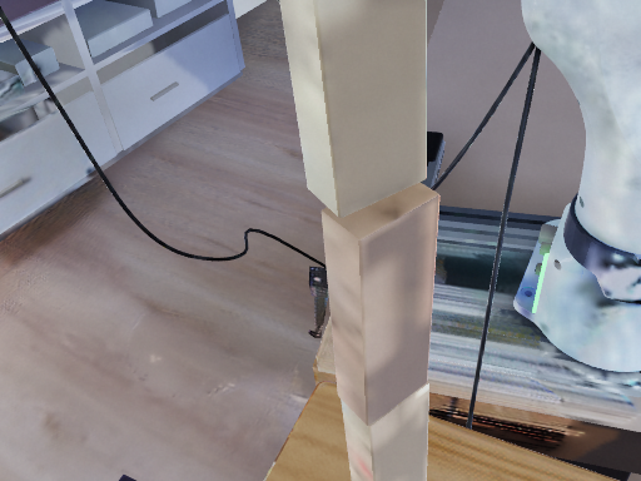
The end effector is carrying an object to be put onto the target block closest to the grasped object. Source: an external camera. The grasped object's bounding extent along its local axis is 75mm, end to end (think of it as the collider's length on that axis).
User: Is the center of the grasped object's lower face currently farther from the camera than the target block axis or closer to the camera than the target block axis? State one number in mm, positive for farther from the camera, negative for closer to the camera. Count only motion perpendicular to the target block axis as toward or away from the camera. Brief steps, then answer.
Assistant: Bottom at [366, 184], target block at [380, 201]
Gap along the axis ≈ 2.1 mm
Pushed straight on, it lands at [367, 191]
Its miss has a component of 10.7 px farther from the camera
Scale that way ≈ 2.55 px/mm
Offset = 10.7 / 2.55 = 4.2 mm
Answer: 4.2
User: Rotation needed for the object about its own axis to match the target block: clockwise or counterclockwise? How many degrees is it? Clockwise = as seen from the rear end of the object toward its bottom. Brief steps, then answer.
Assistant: Across its bottom, its midline runs from [322, 204] to [408, 166]
Matched to the target block, that would run from [325, 206] to [405, 163]
So it's rolled about 6° clockwise
Answer: Counterclockwise, 6°
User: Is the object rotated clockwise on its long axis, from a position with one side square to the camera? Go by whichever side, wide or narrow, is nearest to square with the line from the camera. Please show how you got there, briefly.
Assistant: Across its bottom, its midline runs from [322, 204] to [408, 166]
Square to the camera, that would run from [315, 188] to [418, 181]
So it's rolled about 32° counterclockwise
Answer: No
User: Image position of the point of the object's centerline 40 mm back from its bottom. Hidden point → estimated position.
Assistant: [356, 21]
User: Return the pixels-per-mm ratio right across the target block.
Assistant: 4.2
